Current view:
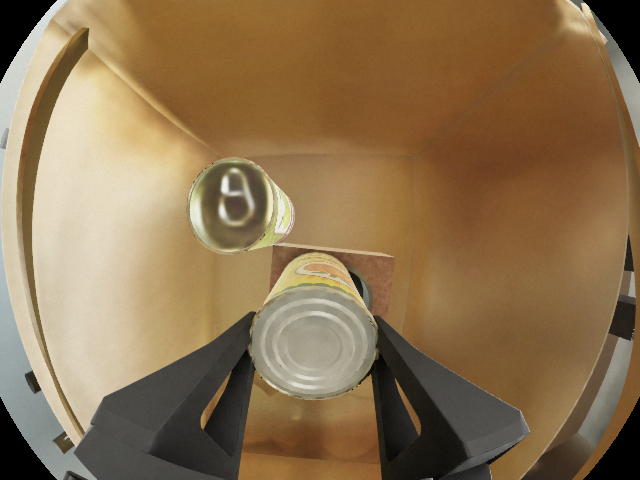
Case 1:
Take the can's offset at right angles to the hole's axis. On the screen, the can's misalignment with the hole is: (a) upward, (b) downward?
(a) upward

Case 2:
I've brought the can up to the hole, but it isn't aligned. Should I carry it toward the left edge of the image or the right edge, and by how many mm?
The right edge, 13.7 mm

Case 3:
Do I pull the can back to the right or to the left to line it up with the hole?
right

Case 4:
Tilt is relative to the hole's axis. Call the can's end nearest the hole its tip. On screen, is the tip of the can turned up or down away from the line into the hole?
up
